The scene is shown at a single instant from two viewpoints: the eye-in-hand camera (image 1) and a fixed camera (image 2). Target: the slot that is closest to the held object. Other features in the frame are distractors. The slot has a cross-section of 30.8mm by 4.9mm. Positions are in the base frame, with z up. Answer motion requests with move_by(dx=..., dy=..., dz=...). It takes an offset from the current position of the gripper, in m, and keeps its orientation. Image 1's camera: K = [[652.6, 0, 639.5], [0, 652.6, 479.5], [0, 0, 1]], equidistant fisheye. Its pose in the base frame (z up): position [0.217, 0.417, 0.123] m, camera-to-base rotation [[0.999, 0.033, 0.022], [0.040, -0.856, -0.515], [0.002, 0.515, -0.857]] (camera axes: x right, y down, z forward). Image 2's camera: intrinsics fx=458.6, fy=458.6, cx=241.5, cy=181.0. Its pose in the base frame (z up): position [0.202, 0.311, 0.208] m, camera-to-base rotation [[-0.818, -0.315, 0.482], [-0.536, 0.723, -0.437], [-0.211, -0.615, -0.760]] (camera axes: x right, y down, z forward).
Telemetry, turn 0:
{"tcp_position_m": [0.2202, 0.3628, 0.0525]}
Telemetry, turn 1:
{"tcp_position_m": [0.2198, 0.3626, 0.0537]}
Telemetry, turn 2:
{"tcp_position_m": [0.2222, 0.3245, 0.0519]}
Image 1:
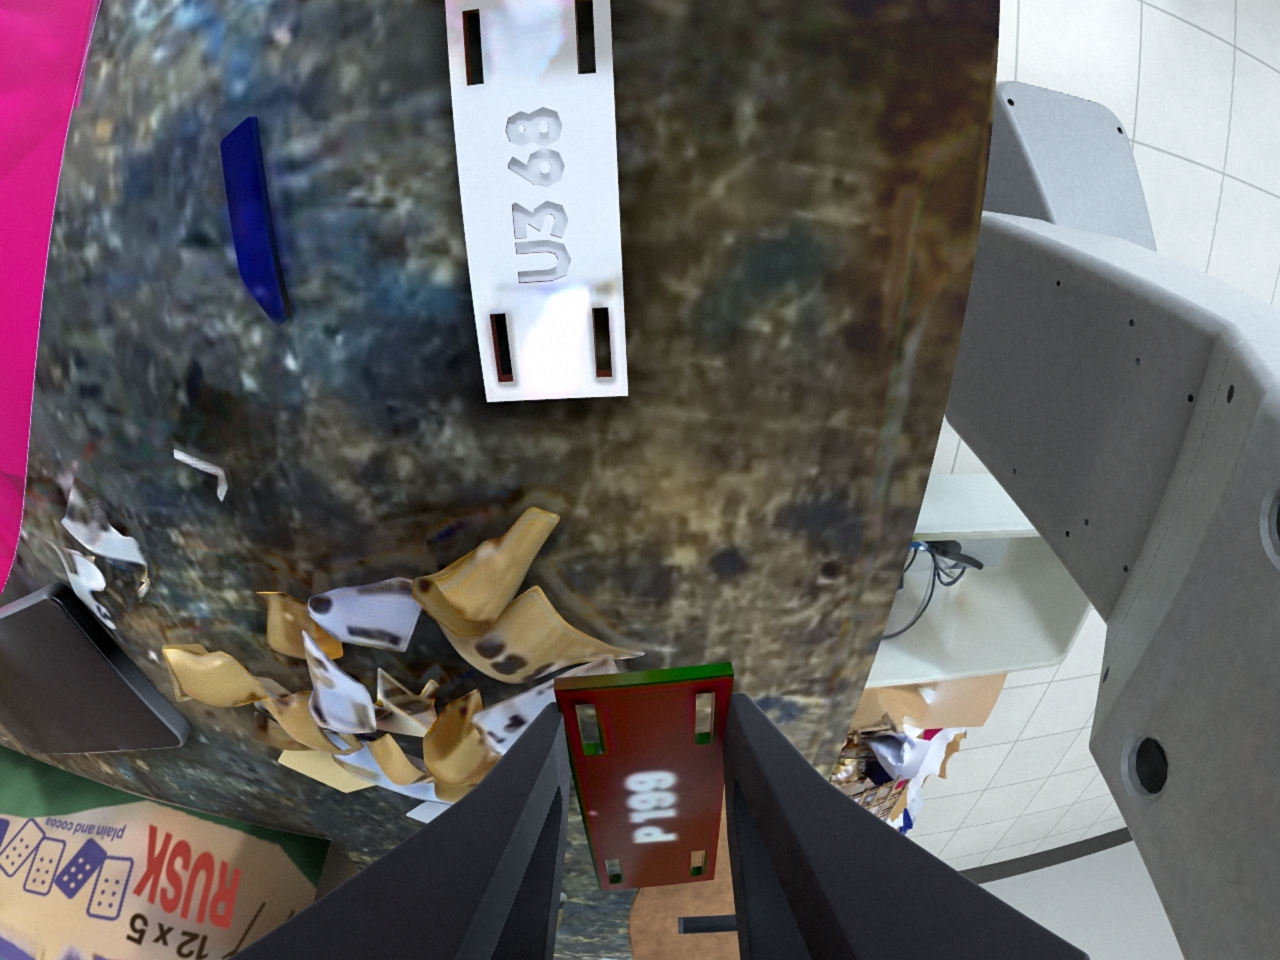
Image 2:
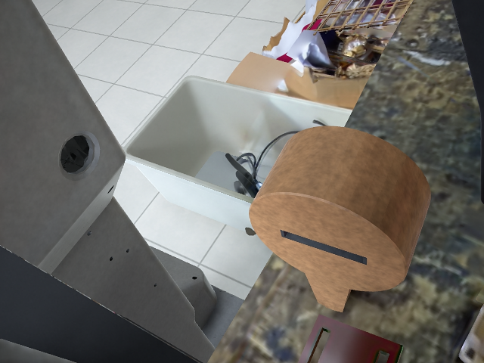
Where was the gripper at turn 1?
[0.2198, 0.3626, 0.0537]
